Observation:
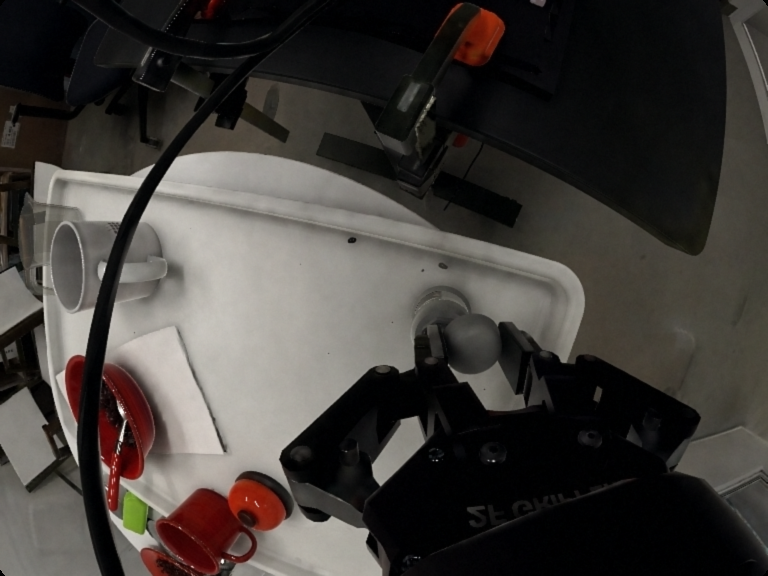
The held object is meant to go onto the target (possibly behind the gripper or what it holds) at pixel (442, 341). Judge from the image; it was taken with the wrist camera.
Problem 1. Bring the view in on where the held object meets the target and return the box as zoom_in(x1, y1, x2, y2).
zoom_in(380, 260, 530, 410)
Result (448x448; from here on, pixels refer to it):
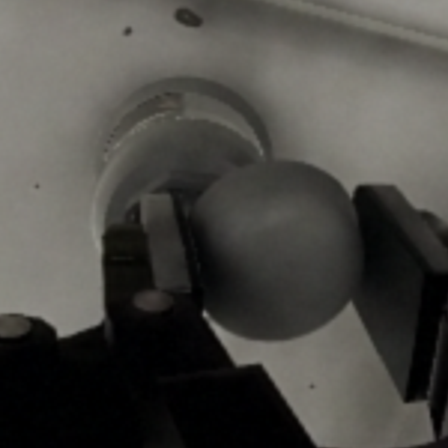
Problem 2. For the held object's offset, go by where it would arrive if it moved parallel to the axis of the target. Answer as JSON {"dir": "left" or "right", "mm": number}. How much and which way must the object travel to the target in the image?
{"dir": "left", "mm": 15}
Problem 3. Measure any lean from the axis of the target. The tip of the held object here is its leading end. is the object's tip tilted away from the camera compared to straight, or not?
no
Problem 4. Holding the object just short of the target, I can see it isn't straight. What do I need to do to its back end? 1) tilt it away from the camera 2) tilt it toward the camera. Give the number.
2
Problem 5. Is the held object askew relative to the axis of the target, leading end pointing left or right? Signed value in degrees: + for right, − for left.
-3.0
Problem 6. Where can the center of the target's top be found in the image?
(186, 244)
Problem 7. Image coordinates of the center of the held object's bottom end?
(270, 241)
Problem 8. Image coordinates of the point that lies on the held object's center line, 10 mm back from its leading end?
(281, 273)
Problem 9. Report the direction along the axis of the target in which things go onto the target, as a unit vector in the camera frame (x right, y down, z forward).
[0.16, -0.13, 0.98]
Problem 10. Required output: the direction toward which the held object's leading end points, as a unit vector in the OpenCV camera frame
[0.05, -0.38, 0.92]
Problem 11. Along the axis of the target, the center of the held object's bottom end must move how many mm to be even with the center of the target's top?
9 mm
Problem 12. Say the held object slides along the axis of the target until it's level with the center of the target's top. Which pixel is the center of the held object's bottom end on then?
(266, 227)
